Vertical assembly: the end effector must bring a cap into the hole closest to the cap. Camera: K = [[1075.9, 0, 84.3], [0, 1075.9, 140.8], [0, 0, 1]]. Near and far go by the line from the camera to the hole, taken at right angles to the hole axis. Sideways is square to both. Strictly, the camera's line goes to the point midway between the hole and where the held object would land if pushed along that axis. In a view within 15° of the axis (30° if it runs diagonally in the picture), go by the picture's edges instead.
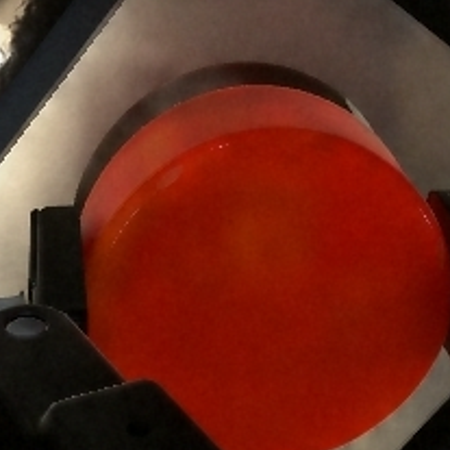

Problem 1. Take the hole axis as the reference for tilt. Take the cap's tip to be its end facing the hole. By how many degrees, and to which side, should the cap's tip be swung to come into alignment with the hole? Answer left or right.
2 degrees, left
